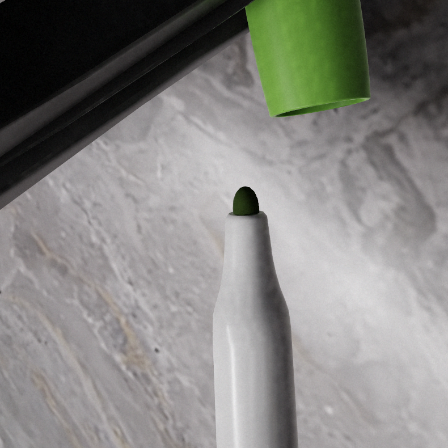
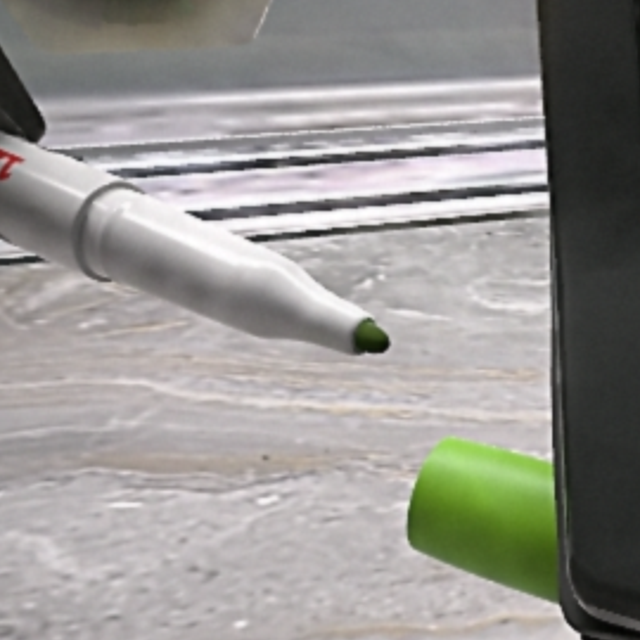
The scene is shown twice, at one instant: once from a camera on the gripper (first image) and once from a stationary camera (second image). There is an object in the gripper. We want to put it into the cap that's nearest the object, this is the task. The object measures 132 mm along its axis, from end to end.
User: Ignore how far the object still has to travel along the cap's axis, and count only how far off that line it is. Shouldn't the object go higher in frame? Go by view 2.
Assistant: No

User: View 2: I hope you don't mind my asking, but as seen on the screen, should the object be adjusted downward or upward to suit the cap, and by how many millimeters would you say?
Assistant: Downward, 11 mm

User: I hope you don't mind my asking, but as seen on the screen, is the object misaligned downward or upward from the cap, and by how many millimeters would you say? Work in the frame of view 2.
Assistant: Upward, 11 mm

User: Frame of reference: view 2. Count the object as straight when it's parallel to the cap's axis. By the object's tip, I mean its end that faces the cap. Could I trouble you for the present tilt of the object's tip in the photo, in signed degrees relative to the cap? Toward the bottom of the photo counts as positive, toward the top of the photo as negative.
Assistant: +5°

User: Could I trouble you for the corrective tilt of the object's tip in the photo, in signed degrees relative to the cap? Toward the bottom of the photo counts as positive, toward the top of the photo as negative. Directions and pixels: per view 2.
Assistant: -5°

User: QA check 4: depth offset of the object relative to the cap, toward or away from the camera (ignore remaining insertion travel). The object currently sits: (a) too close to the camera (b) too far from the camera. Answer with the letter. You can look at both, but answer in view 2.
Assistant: a

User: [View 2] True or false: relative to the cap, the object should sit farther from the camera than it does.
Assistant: True

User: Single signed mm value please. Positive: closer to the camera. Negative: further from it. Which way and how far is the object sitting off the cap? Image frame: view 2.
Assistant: 4

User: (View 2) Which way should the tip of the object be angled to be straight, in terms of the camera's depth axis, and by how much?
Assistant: Away from the camera, 9°

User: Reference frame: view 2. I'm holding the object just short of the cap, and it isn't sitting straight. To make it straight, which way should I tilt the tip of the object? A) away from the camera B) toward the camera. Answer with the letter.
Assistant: A
